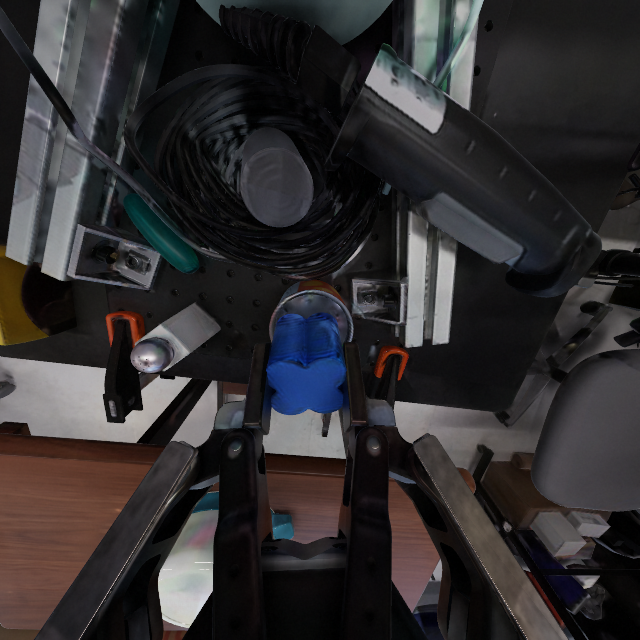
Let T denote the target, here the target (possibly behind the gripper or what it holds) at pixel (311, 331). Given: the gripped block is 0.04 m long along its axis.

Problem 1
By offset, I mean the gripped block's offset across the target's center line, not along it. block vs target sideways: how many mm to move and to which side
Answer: 2.6 mm, right
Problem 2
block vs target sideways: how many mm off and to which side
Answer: 2.6 mm, left
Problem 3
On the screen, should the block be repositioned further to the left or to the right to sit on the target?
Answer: It should be repositioned further to the right.
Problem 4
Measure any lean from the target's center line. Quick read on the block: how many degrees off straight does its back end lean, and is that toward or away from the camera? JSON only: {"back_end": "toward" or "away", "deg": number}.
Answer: {"back_end": "away", "deg": 12.5}
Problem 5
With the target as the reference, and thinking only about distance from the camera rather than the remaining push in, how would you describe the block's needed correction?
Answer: Further from the camera
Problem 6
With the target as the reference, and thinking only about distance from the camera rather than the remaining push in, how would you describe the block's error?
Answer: Closer to the camera than the target
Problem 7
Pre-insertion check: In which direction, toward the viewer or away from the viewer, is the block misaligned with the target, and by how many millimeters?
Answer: Toward the viewer, 8.8 mm
